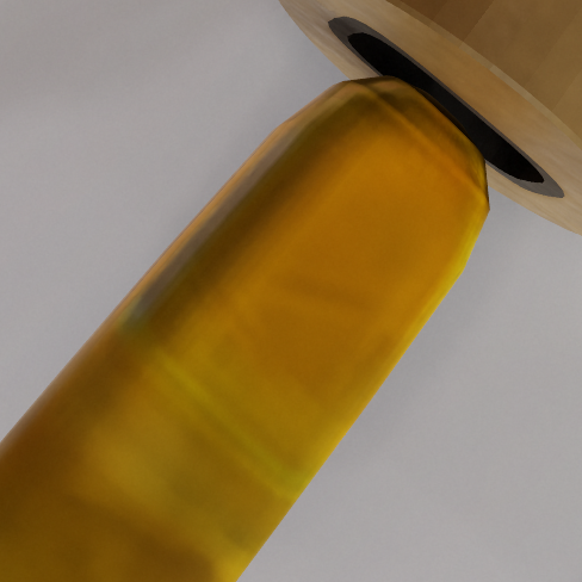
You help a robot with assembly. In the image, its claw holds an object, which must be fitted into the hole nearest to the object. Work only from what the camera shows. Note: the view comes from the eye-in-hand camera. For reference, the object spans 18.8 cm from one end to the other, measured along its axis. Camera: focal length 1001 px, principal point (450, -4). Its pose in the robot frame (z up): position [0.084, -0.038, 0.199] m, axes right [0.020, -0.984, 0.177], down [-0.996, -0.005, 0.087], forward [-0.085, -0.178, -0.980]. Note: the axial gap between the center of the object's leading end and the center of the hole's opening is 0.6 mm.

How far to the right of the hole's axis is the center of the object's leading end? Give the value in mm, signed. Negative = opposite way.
-0.2
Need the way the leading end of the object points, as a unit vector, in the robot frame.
[0.65, -0.64, -0.41]
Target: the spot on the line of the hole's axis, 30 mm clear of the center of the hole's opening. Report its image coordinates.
(298, 306)
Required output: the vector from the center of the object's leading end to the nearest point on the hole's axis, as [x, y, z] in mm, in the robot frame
[0.0, -0.2, 0.5]
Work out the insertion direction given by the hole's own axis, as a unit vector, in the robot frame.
[0.74, -0.62, -0.25]
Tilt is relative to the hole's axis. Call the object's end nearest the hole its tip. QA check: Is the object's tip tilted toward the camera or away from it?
The tip is tilted 10° away from the camera.
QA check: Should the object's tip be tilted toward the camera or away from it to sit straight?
The tip should be tilted 10° toward the camera.
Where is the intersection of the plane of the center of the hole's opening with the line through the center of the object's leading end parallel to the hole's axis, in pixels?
(442, 108)
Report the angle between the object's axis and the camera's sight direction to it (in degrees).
68
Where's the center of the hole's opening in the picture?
(444, 109)
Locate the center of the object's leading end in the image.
(440, 112)
